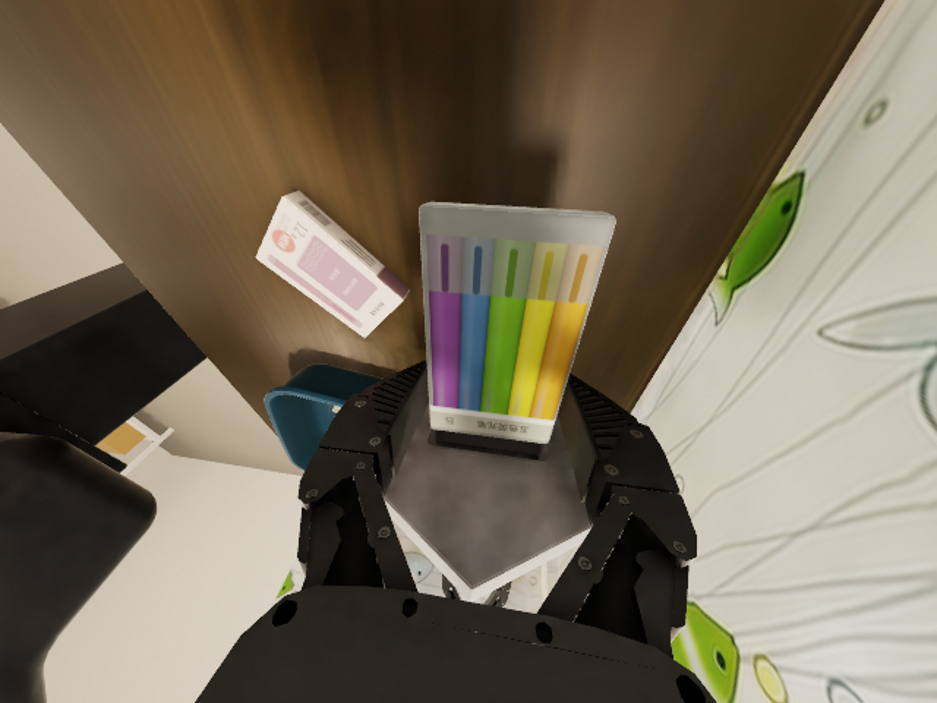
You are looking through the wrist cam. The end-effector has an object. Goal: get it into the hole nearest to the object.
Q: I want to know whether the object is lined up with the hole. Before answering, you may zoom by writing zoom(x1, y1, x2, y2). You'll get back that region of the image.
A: zoom(310, 220, 650, 560)
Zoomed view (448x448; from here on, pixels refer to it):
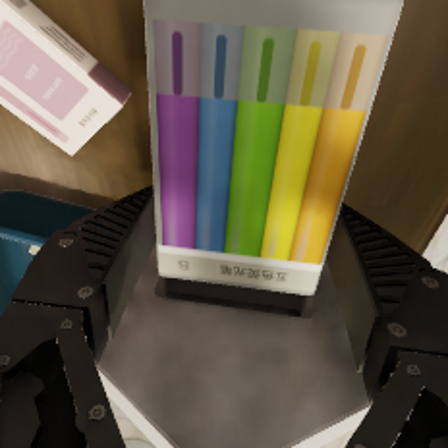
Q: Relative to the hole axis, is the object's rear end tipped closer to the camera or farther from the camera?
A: farther
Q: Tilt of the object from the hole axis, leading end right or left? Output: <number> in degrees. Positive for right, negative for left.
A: -0.4
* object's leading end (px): (235, 275)
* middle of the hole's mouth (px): (233, 288)
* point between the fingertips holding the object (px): (243, 206)
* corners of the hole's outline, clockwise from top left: (162, 261), (311, 281), (314, 319), (153, 296)
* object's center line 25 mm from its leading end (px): (239, 240)
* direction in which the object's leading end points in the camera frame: [-0.04, 0.84, 0.55]
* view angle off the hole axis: 31.0°
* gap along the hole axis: 14.0 mm
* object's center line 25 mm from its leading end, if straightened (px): (238, 246)
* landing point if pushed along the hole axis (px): (233, 290)
